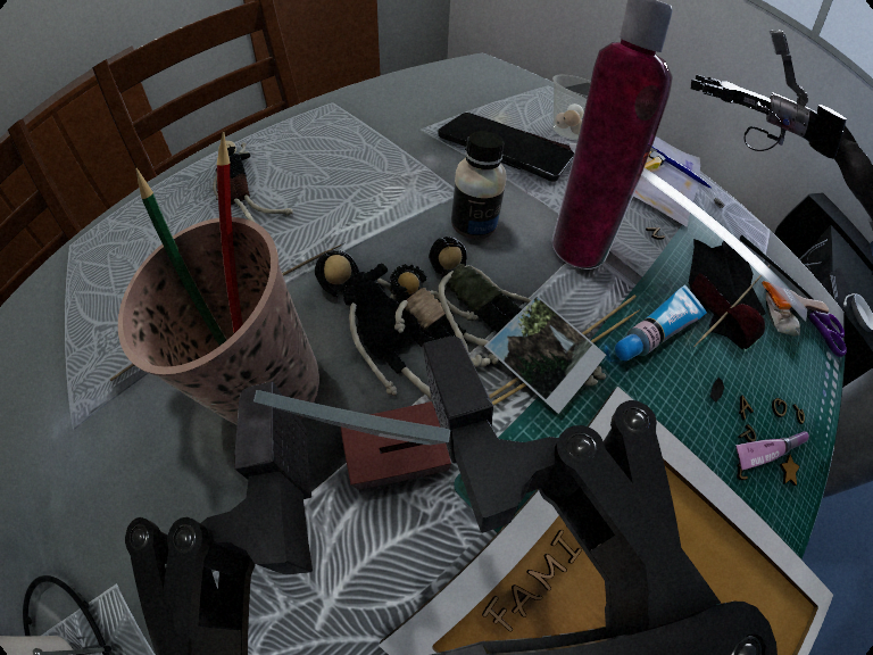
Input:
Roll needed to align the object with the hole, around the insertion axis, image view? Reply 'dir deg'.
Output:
ccw 22.9

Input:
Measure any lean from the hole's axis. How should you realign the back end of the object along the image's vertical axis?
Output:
Tilt it up

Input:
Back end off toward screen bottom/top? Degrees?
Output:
Toward screen bottom, 12.9°

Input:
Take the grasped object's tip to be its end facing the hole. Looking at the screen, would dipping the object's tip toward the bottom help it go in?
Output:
Yes

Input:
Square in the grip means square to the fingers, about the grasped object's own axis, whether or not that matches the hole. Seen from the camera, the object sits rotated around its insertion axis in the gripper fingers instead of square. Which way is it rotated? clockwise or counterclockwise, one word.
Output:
clockwise

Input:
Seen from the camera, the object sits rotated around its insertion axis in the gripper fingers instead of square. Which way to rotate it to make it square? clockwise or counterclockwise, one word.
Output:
counterclockwise

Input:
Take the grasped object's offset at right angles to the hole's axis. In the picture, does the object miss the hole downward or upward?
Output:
It misses upward in the picture.

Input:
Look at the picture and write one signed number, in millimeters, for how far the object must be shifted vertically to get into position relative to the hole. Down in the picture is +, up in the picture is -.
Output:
+2 mm
